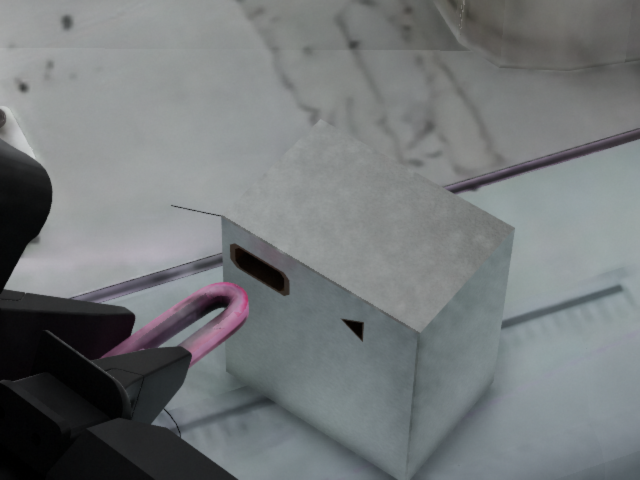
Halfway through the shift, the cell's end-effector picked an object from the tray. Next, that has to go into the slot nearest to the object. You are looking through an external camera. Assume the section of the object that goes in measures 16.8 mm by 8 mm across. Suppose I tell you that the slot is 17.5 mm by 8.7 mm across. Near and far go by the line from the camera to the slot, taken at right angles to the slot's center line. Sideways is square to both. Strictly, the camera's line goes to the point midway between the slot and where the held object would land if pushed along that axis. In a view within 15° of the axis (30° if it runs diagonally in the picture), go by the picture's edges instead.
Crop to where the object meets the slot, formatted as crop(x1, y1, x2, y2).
crop(140, 240, 320, 420)
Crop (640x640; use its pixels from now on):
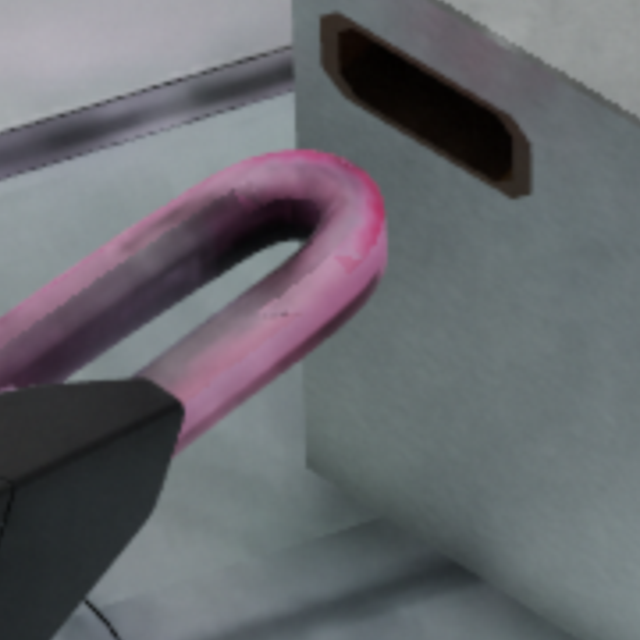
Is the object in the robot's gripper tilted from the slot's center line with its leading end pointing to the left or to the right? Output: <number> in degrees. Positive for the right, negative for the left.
7
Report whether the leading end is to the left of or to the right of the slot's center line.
Right
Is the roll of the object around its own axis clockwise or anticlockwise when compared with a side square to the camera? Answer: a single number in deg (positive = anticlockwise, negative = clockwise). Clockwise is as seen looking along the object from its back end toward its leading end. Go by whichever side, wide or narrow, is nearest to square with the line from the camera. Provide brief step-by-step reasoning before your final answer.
Across its leading end, its midline runs from (321, 161) to (397, 212)
Square to the camera, that would run from (327, 143) to (391, 229)
So it's rolled about 36° anticlockwise
So: 36
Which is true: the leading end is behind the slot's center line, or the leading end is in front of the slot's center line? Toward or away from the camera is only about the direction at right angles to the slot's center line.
Behind
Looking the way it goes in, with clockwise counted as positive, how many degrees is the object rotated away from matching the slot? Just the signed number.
-5
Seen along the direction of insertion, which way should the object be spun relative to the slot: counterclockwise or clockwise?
It should be spun clockwise.
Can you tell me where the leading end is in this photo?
(359, 186)
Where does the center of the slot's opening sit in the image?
(425, 106)
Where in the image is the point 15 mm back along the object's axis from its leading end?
(224, 289)
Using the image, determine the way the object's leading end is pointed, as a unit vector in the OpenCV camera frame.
[0.68, -0.52, 0.52]
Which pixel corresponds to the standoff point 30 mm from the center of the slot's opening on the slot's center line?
(187, 346)
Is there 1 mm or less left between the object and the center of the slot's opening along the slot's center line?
No
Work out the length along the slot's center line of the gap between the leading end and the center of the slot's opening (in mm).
8.6
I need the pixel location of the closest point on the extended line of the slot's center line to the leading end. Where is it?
(358, 173)
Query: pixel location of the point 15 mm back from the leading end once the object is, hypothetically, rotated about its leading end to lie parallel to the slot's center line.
(240, 307)
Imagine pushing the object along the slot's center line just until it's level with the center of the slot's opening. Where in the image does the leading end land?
(426, 119)
